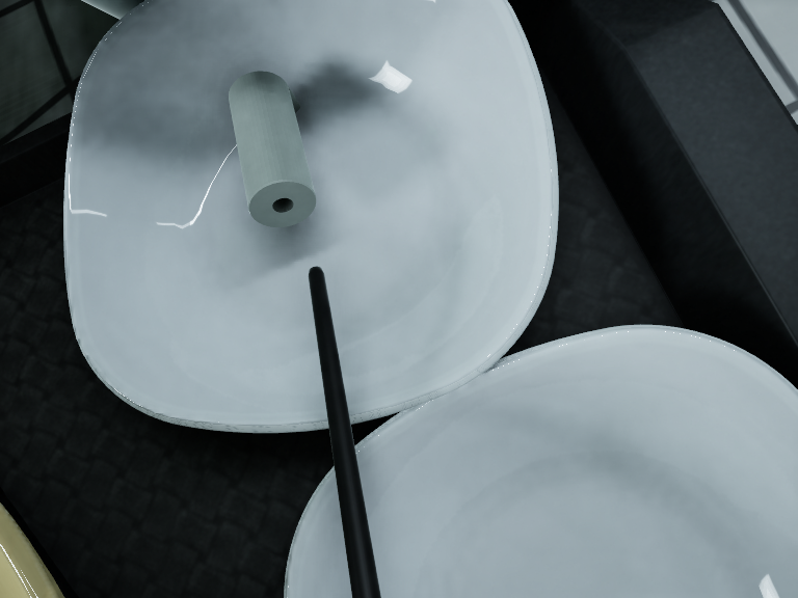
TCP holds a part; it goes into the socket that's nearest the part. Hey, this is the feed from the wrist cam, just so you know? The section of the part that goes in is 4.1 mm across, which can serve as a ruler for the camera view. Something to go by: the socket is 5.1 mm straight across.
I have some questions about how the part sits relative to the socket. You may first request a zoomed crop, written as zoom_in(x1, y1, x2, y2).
zoom_in(230, 190, 450, 410)
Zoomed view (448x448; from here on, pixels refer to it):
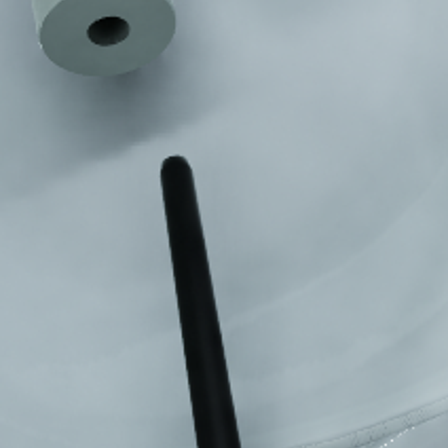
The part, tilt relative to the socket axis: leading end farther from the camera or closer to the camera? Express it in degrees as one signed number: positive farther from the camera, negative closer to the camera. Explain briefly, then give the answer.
Leading end at (174, 159)
20 mm back along its center line: (198, 315)
If it were straight, that would be at (208, 308)
The difference has a component of 4.9 px farther from the camera
At about 4.76 px/mm, that's 4.9 / 4.76 = 1.0 mm
Its rear end leans asin(1.0 / 20) = 3° that way, so its leading end points closer to the camera
Answer: -3
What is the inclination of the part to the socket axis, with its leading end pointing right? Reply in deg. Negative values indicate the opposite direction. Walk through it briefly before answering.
Leading end at (174, 159)
20 mm back along its center line: (198, 315)
If it were straight, that would be at (208, 308)
The difference has a component of 11.5 px left
At about 9.47 px/mm, that's 11.5 / 9.47 = 1.2 mm
Its rear end leans asin(1.2 / 20) = 3° that way, so its leading end points right
Answer: +3
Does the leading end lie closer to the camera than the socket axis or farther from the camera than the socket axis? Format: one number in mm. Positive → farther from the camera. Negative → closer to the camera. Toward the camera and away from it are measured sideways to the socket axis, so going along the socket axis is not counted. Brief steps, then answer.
Leading end at (174, 159), socket at (108, 31)
Gap along the axis ≈ 20.7 mm
Pushed straight in, it lands at (142, 24)
Its miss has a component of 0.0 px closer to the camera
Scale that way ≈ 5.58 px/mm
Offset = 0.0 / 5.58 = 0.0 mm
Answer: 0.0
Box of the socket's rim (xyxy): [87, 16, 130, 46]
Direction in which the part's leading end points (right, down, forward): [-0.19, -0.85, 0.50]
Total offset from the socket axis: 4.2 mm
